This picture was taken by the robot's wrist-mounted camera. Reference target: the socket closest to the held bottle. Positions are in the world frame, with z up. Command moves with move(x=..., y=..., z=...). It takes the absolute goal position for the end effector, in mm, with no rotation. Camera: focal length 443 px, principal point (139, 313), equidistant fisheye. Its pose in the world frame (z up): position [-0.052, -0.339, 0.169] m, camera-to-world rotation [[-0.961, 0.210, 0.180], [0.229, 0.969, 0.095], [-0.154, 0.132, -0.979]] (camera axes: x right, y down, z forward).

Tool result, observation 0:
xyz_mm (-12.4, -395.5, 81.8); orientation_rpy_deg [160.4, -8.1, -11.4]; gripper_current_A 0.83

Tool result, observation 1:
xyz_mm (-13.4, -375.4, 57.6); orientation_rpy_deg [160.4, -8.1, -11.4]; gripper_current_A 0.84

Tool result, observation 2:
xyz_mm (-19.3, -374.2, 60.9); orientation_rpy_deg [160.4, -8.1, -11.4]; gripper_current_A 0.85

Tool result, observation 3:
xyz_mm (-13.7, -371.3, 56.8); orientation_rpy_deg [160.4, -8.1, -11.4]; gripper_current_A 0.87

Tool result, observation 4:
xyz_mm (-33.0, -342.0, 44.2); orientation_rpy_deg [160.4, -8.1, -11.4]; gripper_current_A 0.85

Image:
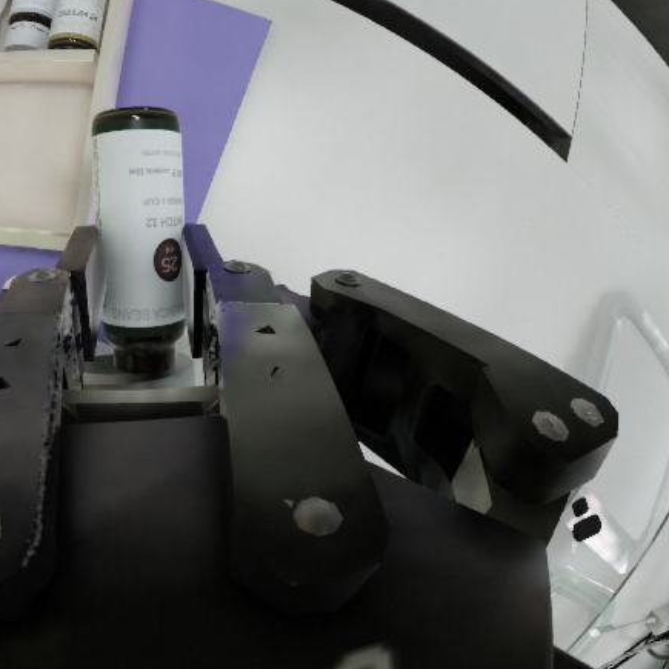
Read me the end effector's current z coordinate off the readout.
44.2

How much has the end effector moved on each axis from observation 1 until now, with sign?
(-19.6, 33.4, -13.4)

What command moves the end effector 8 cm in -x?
move(x=-113.0, y=-342.0, z=44.2)

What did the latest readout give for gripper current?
0.85 A
